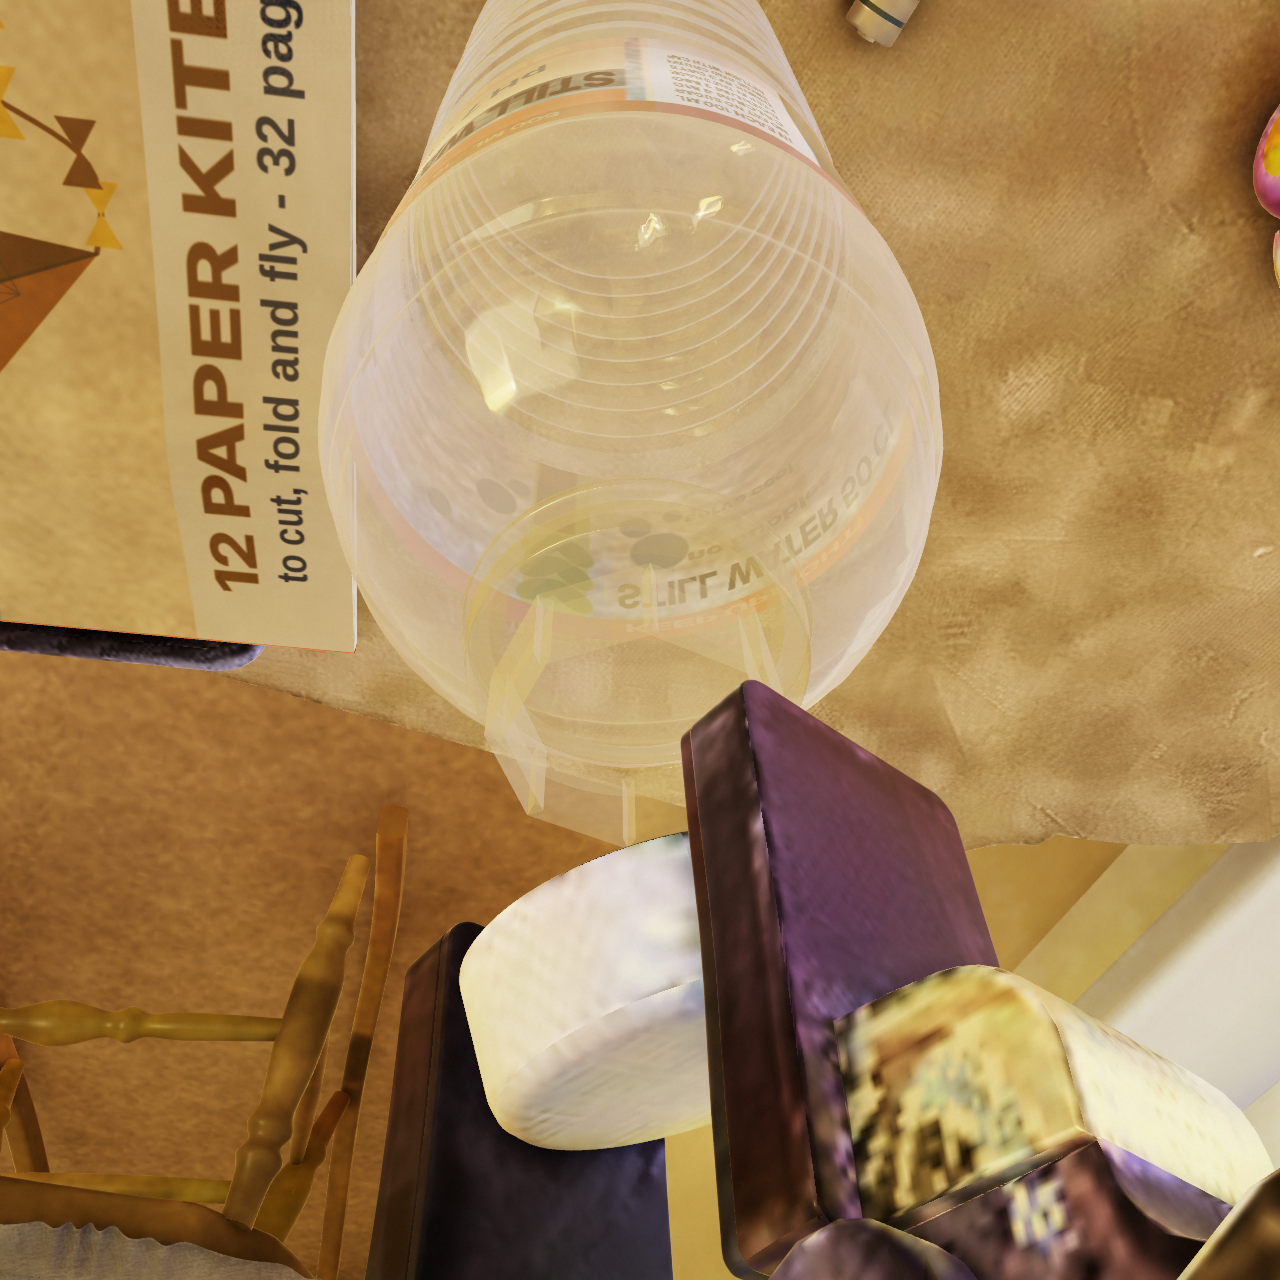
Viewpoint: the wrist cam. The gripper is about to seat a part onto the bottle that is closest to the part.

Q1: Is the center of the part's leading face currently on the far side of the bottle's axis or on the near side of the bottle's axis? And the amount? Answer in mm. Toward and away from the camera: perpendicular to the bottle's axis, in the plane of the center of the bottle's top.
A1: 7.9 mm to the far side

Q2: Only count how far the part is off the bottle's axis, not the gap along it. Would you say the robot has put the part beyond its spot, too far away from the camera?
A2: Yes

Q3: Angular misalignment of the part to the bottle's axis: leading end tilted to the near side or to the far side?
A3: near side

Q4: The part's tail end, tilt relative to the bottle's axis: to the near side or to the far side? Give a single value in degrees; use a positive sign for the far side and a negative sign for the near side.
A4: 15

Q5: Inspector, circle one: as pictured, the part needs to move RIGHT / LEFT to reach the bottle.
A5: Left

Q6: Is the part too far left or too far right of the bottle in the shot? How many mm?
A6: Right, 0.6 mm

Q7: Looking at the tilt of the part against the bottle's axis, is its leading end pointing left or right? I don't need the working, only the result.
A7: left

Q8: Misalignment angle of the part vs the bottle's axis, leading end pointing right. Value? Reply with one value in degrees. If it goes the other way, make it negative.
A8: -15
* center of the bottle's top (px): (639, 743)
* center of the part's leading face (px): (653, 931)
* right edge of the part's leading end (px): (838, 880)
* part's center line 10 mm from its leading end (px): (695, 1061)
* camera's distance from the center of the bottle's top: 9.7 cm
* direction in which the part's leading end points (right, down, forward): [-0.28, -0.76, 0.59]
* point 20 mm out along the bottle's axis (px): (645, 951)
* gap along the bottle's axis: 12.0 mm
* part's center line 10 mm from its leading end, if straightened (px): (657, 1049)
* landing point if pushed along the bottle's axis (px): (649, 814)
